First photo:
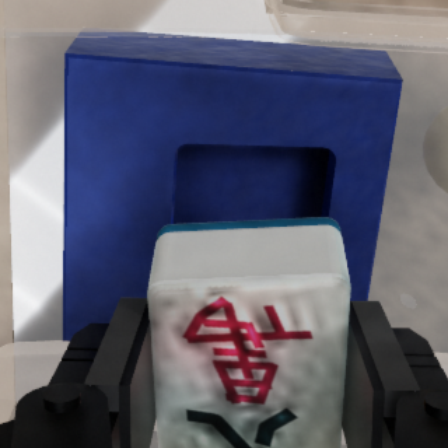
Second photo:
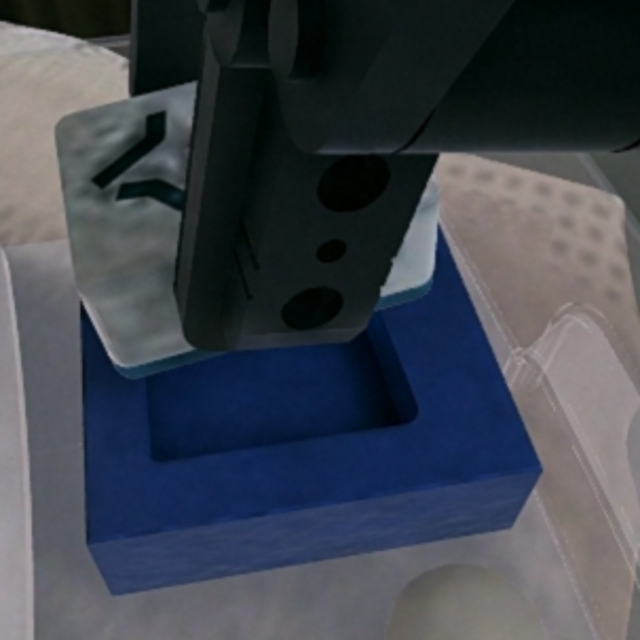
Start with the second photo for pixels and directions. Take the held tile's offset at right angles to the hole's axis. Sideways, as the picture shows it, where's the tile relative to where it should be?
Too far left
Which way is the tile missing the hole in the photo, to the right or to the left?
It's missing it to the left.
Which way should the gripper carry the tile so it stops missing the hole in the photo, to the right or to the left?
It should carry it to the right.
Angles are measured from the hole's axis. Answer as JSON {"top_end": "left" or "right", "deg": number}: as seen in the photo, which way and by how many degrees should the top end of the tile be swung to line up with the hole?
{"top_end": "right", "deg": 6}
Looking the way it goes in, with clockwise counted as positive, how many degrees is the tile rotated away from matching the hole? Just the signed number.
-5
